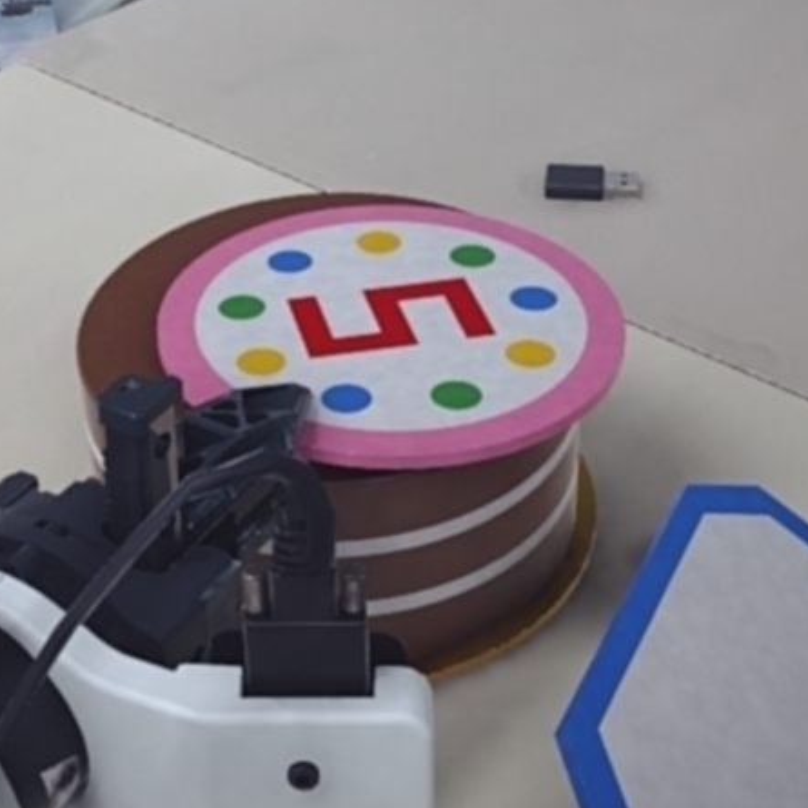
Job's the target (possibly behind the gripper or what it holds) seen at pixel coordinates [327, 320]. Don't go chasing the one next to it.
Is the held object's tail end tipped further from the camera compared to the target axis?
yes
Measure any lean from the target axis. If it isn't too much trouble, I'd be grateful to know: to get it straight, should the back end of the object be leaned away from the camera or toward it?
Toward
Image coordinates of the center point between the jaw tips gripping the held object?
[302, 406]
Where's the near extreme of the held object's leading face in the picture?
[399, 469]
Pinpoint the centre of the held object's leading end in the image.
[389, 329]
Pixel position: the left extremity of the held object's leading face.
[158, 331]
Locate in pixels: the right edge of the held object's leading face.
[622, 327]
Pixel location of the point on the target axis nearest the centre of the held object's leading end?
[326, 301]
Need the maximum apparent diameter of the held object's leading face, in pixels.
464 px
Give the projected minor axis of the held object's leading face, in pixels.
251 px
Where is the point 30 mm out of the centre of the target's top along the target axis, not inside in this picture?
[322, 228]
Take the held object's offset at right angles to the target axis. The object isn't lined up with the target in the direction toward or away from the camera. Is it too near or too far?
Too near
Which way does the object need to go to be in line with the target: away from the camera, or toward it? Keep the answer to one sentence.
It needs to go away from the camera.
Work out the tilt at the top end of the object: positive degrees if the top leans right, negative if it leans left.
+2°
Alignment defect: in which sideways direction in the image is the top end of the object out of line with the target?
Right
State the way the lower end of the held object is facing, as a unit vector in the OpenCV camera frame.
[0.03, 0.86, 0.51]
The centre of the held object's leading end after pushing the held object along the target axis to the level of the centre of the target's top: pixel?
[390, 348]
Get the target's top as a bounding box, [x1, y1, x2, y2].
[74, 190, 583, 484]
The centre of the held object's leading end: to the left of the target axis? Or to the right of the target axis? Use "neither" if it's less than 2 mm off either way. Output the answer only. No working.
right
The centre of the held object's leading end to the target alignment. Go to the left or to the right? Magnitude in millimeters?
left, 16.8 mm
